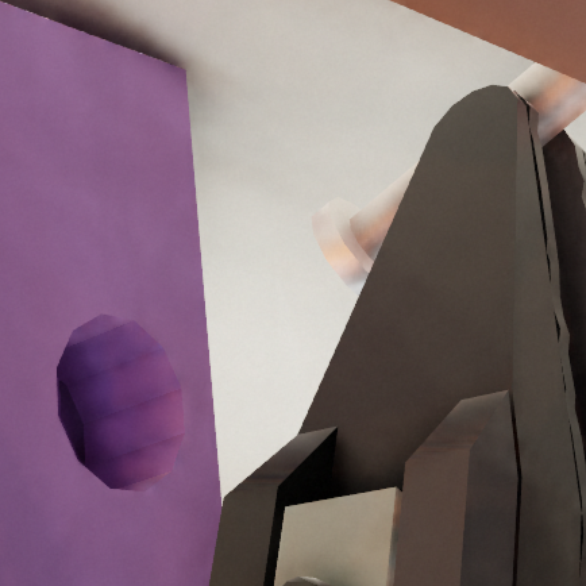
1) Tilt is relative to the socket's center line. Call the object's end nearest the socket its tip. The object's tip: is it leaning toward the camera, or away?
toward
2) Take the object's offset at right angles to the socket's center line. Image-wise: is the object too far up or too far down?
Too far up
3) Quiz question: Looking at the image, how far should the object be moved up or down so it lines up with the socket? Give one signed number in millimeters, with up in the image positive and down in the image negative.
-4.1 mm
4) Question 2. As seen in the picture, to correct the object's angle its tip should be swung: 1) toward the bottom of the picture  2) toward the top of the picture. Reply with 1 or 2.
2
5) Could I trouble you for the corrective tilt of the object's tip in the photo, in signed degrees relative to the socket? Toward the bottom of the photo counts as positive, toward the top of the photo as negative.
-18°
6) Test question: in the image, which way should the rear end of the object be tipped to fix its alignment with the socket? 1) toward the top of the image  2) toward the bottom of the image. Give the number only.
2
